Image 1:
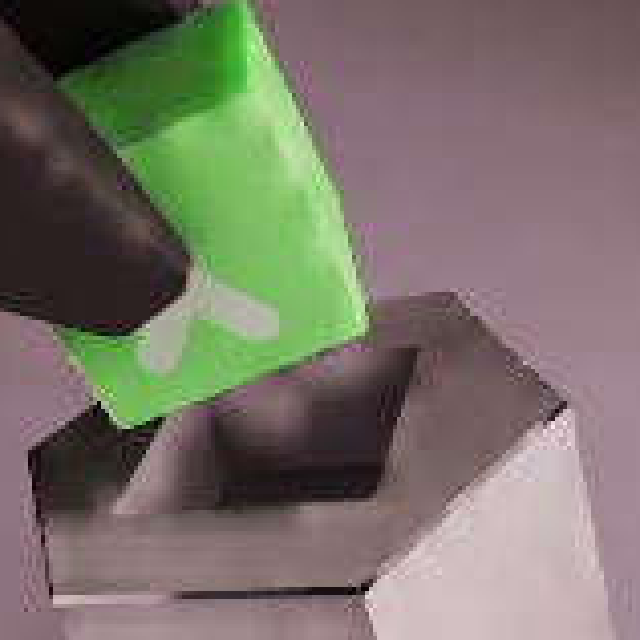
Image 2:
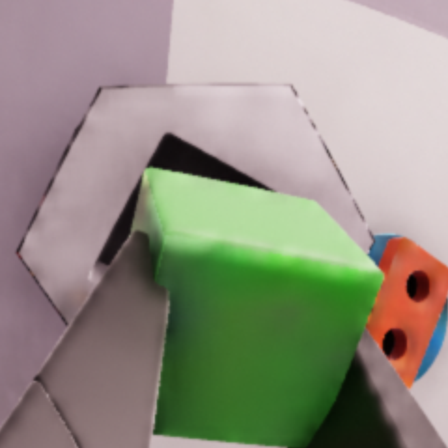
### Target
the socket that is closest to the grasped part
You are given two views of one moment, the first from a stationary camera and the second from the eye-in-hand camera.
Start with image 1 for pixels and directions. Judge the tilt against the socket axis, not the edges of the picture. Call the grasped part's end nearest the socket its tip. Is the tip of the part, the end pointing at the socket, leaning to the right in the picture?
Yes
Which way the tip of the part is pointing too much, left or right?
It points too much to the right.
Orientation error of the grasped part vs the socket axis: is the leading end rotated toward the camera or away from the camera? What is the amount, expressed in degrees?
4.8 deg away
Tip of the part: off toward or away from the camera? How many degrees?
Away, 4.8°
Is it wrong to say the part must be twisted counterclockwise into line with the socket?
Yes
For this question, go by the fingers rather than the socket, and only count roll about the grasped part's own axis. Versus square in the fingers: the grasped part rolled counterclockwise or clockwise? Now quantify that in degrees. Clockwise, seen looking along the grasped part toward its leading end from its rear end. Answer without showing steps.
12.5 deg counterclockwise
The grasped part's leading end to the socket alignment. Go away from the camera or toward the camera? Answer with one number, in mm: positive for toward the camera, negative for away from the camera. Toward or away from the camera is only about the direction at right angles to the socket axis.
-1
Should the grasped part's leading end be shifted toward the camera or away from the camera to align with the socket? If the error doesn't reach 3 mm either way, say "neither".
neither
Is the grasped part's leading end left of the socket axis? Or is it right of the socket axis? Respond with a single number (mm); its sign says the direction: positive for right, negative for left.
0
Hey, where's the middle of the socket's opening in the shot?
(271, 427)
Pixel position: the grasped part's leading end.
(237, 313)
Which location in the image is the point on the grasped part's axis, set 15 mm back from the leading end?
(173, 199)
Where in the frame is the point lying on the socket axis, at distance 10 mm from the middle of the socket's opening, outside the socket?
(247, 351)
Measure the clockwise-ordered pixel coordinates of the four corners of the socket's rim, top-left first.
(193, 370), (421, 344), (373, 499), (109, 516)
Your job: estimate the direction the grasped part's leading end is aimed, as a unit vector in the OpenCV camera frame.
[0.43, 0.72, 0.54]
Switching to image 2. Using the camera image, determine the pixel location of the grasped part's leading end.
(211, 264)
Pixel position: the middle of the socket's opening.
(199, 245)
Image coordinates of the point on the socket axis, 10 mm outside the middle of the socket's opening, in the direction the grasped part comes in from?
(205, 258)
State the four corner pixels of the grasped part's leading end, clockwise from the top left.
(144, 164), (317, 200), (268, 350), (109, 327)
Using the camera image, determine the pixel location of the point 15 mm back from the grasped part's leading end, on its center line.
(231, 309)
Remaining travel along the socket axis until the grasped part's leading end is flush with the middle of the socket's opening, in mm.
15 mm
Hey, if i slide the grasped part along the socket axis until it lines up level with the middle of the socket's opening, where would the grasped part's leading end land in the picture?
(202, 243)
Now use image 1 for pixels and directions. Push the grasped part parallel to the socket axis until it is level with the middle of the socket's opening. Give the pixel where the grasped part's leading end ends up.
(275, 428)
